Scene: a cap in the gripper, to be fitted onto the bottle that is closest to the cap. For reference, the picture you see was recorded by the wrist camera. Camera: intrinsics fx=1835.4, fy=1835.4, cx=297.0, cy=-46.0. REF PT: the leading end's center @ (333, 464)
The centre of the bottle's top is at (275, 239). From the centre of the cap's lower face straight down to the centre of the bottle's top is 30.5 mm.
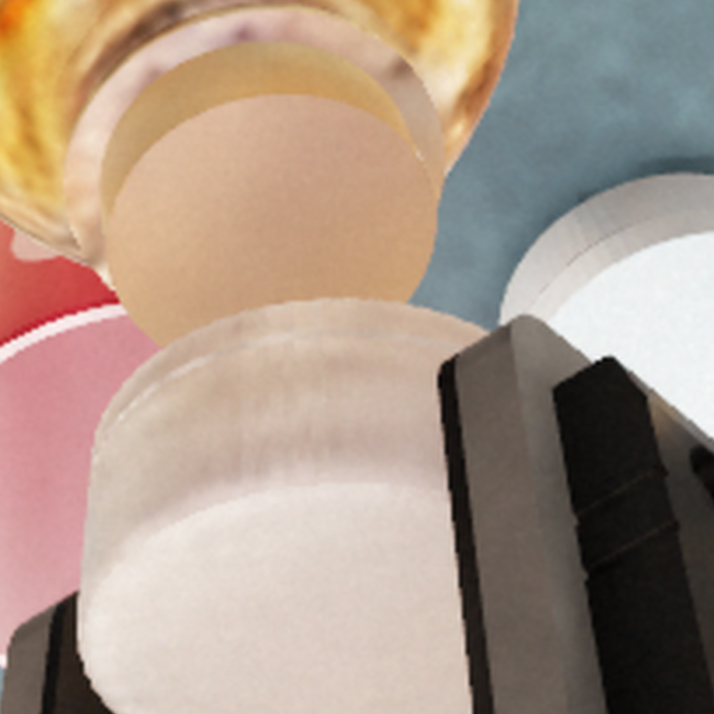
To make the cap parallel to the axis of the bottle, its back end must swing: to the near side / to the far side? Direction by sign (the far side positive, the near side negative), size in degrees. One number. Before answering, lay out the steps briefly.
Leading end at (333, 464)
10 mm back along its center line: (338, 571)
If it were straight, that would be at (357, 557)
The difference has a component of 11.0 px to the far side
At about 9.49 px/mm, that's 11.0 / 9.49 = 1.2 mm
Its back end leans asin(1.2 / 10) = 7° that way, so its leading end points to the near side
Answer: -7

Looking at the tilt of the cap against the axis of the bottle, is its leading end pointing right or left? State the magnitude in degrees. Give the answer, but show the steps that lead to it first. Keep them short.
Leading end at (333, 464)
10 mm back along its center line: (338, 571)
If it were straight, that would be at (357, 557)
The difference has a component of 22.2 px left
At about 13.23 px/mm, that's 22.2 / 13.23 = 1.7 mm
Its back end leans asin(1.7 / 10) = 10° that way, so its leading end points right
Answer: 10° right
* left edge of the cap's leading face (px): (98, 494)
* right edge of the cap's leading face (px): (574, 433)
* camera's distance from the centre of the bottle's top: 17.6 cm
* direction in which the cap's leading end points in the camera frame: [-0.02, -0.59, 0.81]
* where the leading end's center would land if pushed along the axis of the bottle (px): (276, 240)
